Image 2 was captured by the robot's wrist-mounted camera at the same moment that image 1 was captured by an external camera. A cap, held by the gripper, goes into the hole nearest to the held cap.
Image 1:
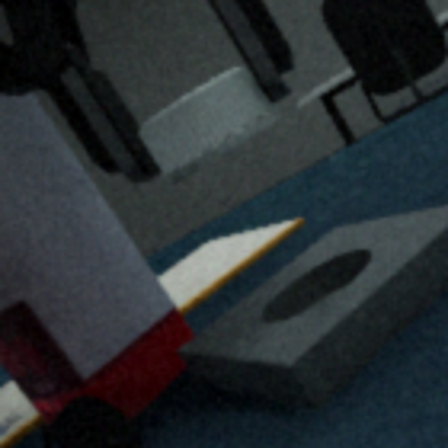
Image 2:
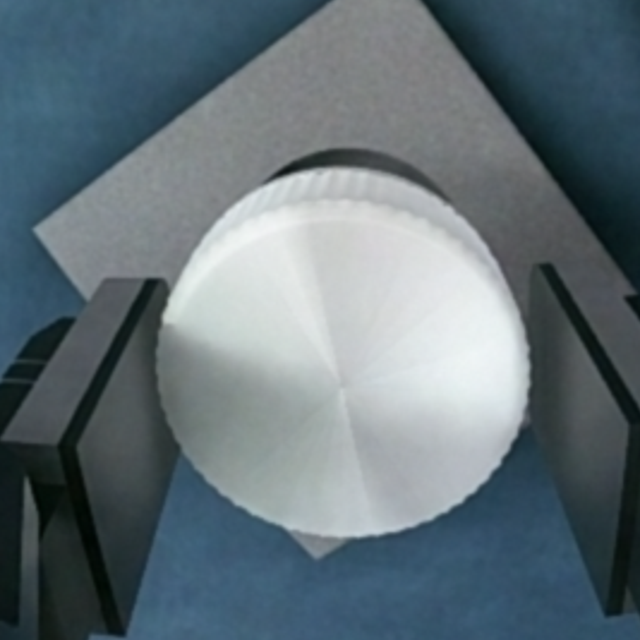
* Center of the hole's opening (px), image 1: (315, 284)
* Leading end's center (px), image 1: (227, 151)
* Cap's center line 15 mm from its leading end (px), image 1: (200, 109)
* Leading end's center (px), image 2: (345, 326)
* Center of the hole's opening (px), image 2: (350, 264)
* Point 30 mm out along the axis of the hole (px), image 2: (347, 317)
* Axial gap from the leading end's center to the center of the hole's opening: 54 mm
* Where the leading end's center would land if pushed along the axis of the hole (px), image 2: (351, 227)
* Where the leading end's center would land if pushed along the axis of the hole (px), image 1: (314, 291)
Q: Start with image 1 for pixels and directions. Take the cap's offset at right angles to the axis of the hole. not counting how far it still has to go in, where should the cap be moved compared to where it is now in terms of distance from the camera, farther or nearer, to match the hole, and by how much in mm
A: farther, 7 mm
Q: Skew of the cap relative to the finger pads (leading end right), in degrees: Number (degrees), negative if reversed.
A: 0
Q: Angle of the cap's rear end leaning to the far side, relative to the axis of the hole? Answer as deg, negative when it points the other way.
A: 1
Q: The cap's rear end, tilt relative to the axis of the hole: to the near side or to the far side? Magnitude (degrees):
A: Far side, 1°
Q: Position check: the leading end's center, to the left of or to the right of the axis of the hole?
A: Left
